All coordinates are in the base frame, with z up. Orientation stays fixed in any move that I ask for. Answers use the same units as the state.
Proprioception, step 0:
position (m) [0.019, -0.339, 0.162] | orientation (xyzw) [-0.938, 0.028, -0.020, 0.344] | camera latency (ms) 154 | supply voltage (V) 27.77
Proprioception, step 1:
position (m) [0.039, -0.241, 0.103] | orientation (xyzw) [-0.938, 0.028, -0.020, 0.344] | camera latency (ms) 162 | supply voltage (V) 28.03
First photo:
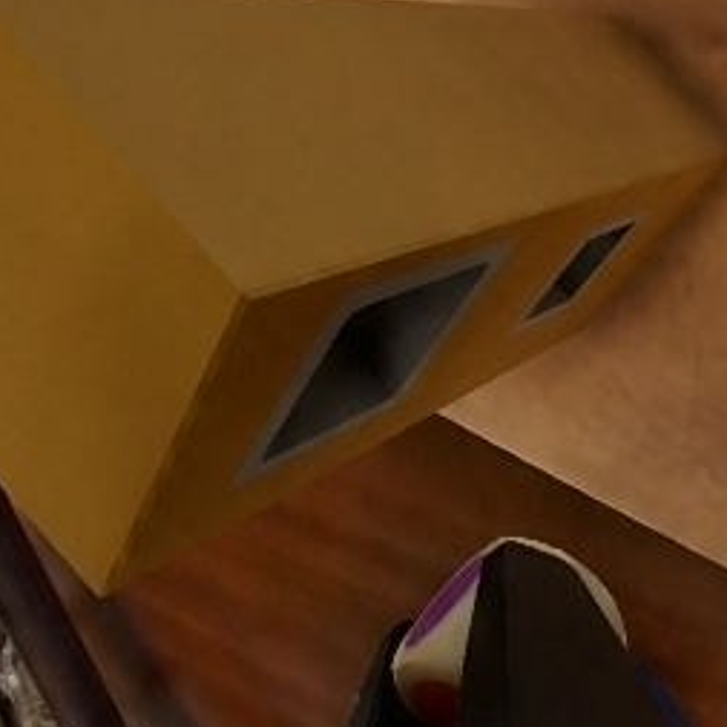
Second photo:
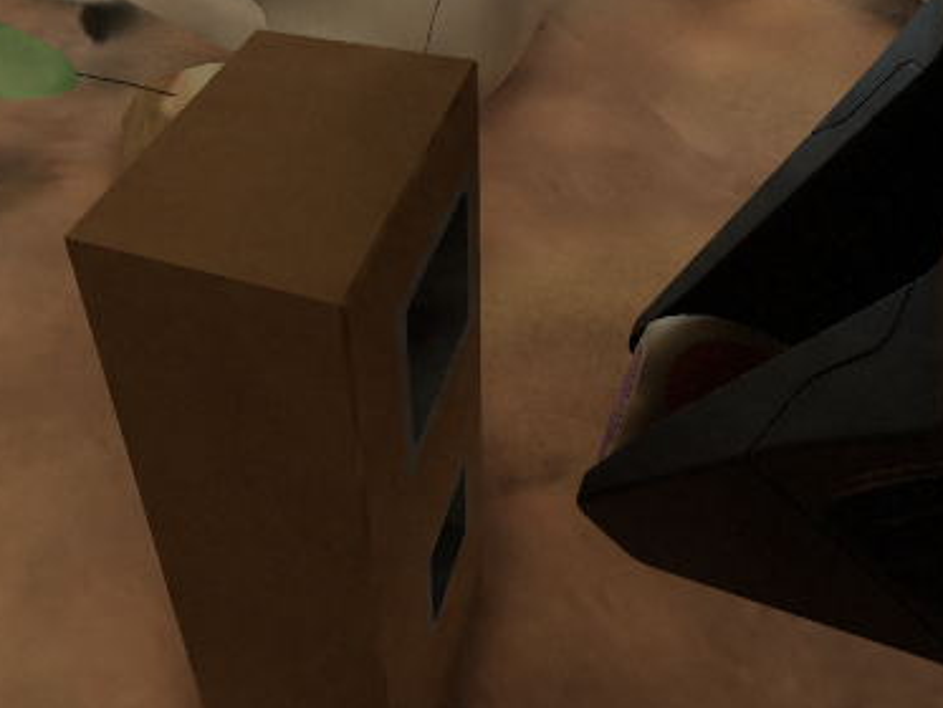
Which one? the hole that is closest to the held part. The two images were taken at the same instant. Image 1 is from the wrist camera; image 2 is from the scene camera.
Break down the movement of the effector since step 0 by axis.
[0.020, 0.098, -0.059]

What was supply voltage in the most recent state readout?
28.03 V
